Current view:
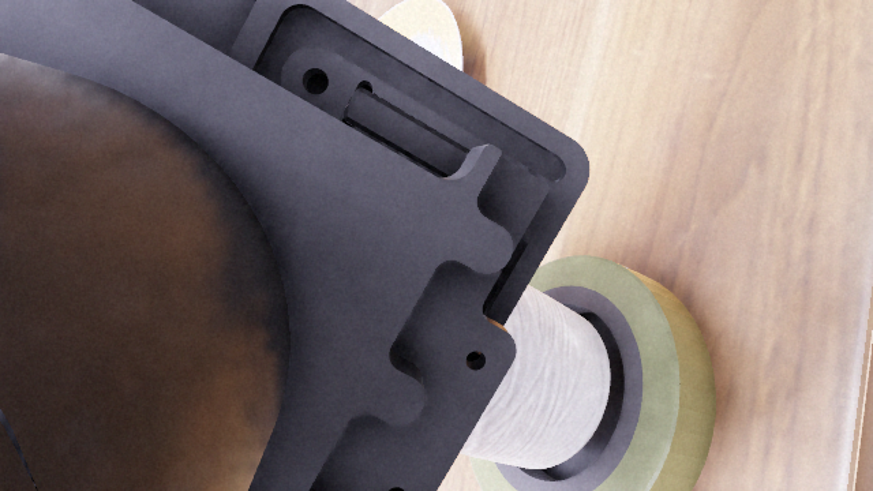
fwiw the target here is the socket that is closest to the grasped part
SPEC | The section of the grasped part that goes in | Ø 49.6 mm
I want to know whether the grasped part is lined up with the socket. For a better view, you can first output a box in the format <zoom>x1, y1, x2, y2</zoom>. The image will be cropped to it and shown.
<zoom>420, 131, 780, 491</zoom>
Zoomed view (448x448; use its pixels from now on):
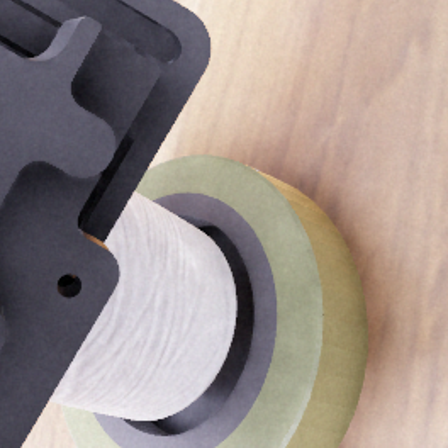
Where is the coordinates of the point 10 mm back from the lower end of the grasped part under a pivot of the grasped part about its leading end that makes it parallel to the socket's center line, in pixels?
(130, 312)
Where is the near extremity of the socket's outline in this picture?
(251, 343)
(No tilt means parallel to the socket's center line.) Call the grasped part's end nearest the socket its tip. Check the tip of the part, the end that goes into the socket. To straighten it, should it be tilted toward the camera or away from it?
Toward the camera
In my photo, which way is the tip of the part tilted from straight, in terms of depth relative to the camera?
Away from the camera
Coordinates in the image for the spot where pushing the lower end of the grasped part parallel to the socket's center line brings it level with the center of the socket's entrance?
(170, 322)
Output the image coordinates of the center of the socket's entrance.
(163, 320)
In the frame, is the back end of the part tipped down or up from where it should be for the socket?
up
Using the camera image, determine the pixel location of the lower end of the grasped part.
(159, 319)
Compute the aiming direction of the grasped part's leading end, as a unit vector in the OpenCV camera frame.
[0.76, 0.39, 0.53]
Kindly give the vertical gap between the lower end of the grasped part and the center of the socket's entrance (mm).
4
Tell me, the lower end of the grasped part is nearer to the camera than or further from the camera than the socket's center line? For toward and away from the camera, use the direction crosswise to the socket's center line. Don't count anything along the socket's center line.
Nearer
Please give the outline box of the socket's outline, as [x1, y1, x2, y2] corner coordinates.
[91, 214, 253, 436]
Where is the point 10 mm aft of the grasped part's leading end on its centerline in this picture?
(132, 309)
